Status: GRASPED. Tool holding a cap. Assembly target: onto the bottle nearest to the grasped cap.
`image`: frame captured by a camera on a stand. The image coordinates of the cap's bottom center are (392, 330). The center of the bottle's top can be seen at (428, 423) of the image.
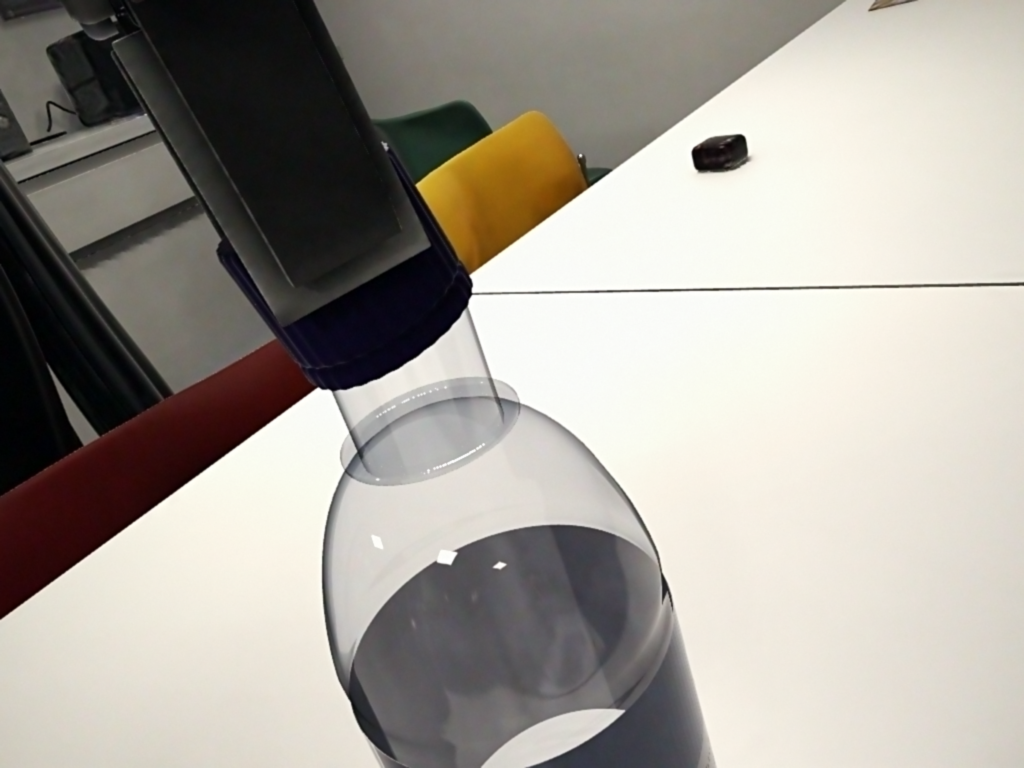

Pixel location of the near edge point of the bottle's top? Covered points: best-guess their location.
(444, 466)

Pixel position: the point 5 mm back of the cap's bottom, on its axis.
(375, 305)

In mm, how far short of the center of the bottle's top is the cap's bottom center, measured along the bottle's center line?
17.1 mm

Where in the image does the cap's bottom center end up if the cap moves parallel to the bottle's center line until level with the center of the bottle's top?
(427, 421)

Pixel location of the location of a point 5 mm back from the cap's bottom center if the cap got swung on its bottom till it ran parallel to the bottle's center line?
(381, 301)

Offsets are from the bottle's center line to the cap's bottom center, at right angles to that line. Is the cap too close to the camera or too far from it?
Too far

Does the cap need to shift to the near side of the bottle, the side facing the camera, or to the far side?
near

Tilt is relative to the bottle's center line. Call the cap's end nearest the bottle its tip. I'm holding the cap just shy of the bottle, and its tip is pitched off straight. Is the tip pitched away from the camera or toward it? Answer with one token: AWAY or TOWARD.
AWAY

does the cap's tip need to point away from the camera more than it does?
no
